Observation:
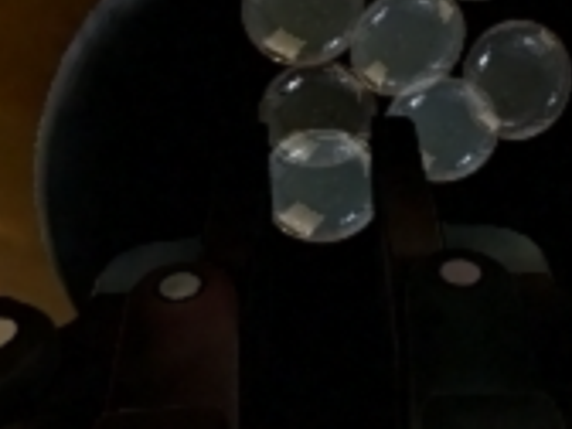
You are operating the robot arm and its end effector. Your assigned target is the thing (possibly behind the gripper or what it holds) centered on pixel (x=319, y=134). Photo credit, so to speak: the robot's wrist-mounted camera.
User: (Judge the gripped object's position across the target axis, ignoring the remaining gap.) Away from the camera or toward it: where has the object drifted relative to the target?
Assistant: Away from it
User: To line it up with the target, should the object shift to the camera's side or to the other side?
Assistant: the camera's side
